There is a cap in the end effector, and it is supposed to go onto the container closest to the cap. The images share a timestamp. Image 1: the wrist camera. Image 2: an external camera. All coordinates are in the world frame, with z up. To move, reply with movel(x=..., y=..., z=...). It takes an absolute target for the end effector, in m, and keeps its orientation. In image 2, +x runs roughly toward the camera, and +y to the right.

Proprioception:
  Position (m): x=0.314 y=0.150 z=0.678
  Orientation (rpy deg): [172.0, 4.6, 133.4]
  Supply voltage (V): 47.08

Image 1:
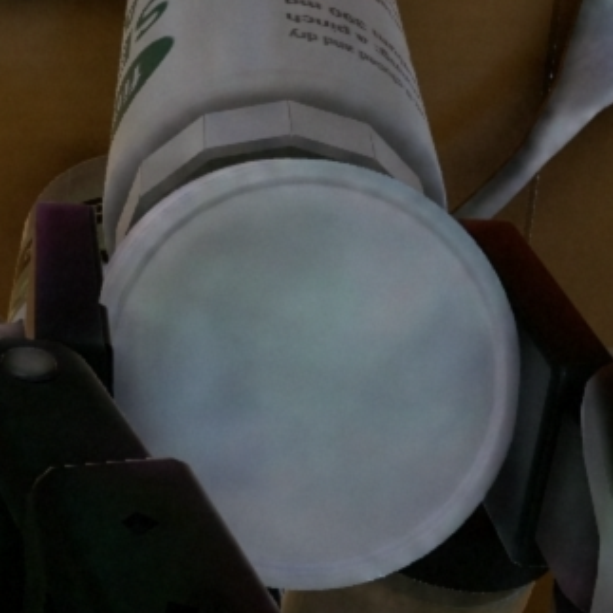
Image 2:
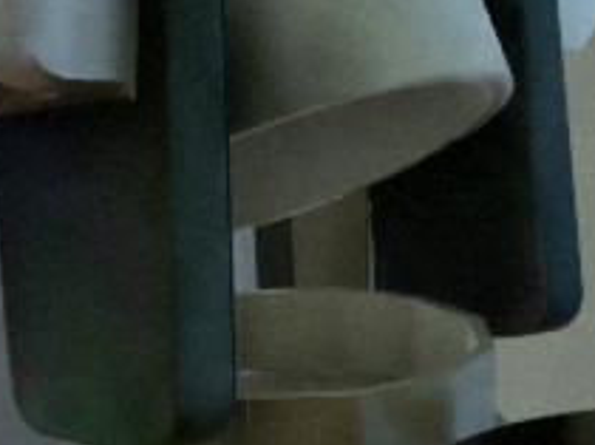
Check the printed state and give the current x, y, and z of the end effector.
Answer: x=0.314 y=0.150 z=0.678
